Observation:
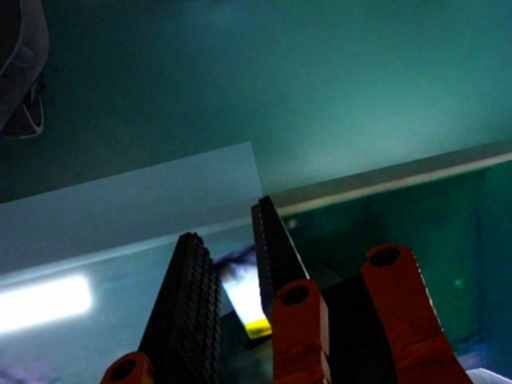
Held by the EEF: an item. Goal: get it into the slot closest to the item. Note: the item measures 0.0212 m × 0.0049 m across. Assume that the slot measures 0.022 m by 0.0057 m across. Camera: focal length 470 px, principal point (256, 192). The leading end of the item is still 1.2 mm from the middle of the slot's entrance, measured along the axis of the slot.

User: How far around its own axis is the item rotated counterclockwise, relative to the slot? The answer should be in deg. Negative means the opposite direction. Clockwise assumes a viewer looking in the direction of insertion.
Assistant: -29.8
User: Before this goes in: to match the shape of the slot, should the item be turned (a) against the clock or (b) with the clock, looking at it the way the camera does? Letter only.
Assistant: a
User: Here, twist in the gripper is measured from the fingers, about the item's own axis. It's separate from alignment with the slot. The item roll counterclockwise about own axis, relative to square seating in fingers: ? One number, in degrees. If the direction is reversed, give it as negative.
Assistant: -14.3
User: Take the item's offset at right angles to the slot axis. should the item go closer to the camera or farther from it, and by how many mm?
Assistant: farther from the camera, 2.0 mm
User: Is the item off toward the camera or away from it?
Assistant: toward
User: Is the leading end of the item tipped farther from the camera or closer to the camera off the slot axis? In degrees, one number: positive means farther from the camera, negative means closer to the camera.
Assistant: -3.7
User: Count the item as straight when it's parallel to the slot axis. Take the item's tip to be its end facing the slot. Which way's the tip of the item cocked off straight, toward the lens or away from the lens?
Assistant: Toward
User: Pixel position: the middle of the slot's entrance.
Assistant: (271, 333)
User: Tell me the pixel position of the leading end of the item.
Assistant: (277, 330)
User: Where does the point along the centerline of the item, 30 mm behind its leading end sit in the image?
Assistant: (240, 258)
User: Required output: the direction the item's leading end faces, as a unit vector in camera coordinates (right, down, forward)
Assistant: [0.43, 0.89, 0.18]
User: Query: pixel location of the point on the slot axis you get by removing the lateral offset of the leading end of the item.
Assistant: (269, 331)
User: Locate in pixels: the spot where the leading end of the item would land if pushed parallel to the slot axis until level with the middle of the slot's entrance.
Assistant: (278, 333)
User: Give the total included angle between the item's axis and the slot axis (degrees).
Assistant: 3.9°
